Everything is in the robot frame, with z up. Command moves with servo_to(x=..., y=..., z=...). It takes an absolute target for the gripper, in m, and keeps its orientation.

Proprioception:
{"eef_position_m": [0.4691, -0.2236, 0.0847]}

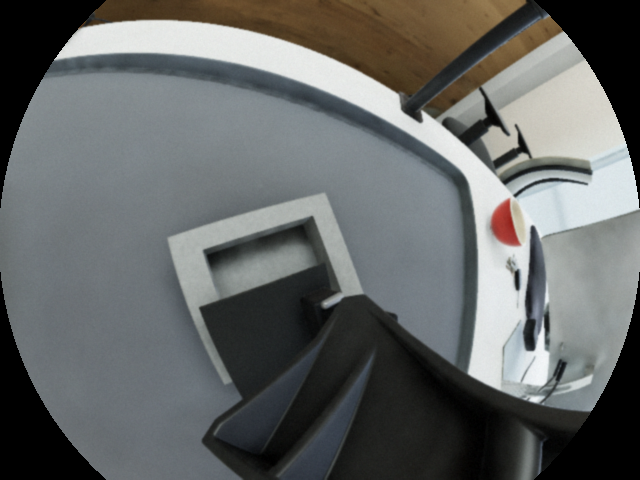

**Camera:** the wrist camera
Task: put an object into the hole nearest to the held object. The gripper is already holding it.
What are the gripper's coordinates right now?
[0.4691, -0.2236, 0.0847]
